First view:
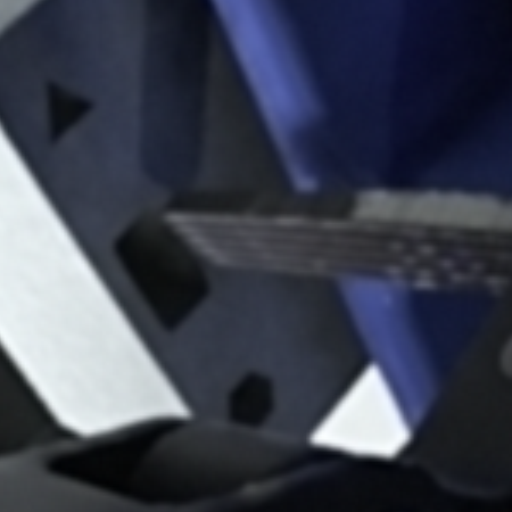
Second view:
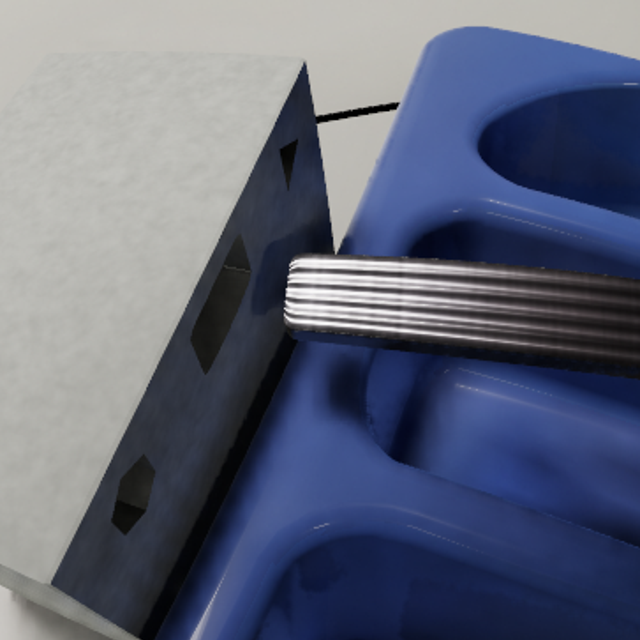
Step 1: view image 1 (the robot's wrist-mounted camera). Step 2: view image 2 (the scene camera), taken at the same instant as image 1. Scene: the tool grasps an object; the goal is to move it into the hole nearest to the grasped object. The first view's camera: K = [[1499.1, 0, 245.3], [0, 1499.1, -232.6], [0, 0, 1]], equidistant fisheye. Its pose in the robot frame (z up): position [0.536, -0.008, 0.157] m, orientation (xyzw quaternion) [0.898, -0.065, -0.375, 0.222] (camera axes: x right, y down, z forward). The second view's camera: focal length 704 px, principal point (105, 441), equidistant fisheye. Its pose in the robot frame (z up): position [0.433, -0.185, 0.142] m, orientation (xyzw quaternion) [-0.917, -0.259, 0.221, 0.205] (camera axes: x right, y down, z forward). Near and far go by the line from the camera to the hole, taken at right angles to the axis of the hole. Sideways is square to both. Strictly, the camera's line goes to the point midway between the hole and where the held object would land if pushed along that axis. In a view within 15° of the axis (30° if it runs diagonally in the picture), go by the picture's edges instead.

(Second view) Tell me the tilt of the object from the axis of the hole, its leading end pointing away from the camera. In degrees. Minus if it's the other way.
-4
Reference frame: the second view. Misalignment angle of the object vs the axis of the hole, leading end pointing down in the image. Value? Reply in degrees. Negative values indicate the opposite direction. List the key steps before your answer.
Leading end at (289, 295)
30 mm back along its center line: (505, 313)
If it were straight, that would be at (502, 347)
The difference has a component of 34.5 px up in the image
At about 7.67 px/mm, that's 34.5 / 7.67 = 4.5 mm
Its back end leans asin(4.5 / 30) = 9° that way, so its leading end points down in the image
Final answer: +9
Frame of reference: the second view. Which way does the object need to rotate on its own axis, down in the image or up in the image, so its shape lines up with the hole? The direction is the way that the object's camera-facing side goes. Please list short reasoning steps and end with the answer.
Across its leading end, its midline runs from (283, 334) to (294, 259)
Matched to the hole, that would run from (282, 330) to (295, 263)
So it's rolled about 10° down in the image
Final answer: Up
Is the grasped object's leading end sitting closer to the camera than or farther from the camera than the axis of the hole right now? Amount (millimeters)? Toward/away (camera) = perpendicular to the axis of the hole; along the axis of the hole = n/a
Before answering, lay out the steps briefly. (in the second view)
The second view: leading end at (289, 295), hole at (223, 304)
The first view: leading end at (192, 227), hole at (163, 267)
Let g be the gap along the axis, d the offset away from the second view's camera, and s the offset downward in the second view
s ≈ -3.0 mm
In the second view it looks 8.7 mm out along the axis: 0.93 g + 0.37 d + 0.01 s = 8.7
In the first view it looks -6.4 mm across the axis (down is positive): -1.0 d + 0.02 s = -6.4
Solving: g = 6.9 mm, d = 6.3 mm
Final answer: 6.3 mm farther
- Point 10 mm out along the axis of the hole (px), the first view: (210, 280)
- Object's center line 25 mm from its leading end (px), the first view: (304, 235)
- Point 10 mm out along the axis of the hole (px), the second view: (293, 319)
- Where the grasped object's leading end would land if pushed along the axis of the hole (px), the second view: (243, 286)
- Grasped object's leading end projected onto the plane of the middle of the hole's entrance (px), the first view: (161, 219)
